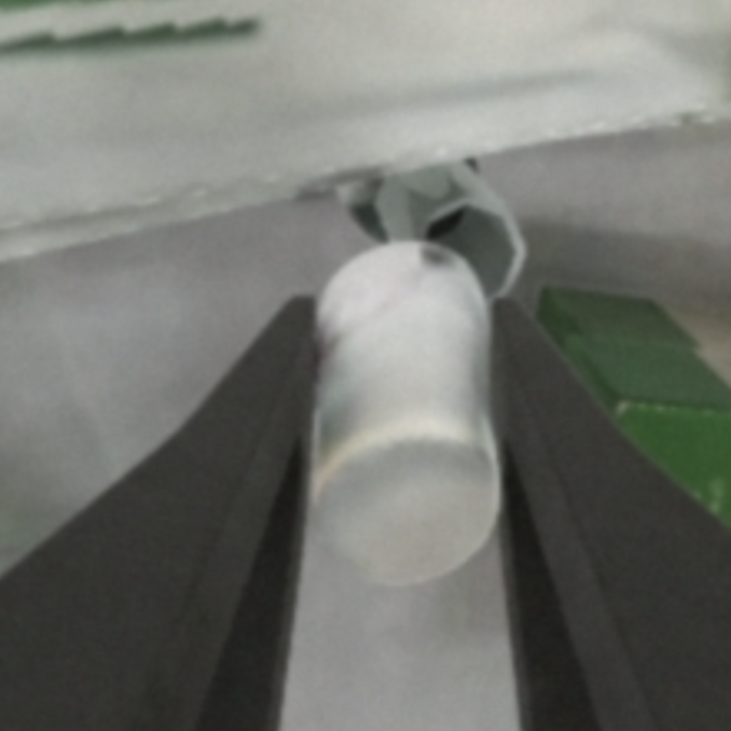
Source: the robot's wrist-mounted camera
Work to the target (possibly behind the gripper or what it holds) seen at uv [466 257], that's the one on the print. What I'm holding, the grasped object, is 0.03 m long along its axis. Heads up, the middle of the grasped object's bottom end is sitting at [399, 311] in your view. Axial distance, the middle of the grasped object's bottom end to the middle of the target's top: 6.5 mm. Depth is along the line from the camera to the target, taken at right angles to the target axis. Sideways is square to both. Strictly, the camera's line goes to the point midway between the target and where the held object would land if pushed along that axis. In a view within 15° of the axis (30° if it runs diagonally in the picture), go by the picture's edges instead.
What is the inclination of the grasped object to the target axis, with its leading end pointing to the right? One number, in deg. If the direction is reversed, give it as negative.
14
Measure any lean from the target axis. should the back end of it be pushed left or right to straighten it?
right
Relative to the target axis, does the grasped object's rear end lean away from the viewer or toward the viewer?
Away
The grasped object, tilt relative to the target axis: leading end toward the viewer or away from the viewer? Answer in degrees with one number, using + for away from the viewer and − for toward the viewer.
-5
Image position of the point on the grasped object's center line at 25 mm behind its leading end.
[405, 472]
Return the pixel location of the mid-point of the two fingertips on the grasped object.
[403, 337]
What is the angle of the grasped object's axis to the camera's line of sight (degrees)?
36 degrees
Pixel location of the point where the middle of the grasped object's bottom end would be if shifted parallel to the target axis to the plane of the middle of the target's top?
[390, 288]
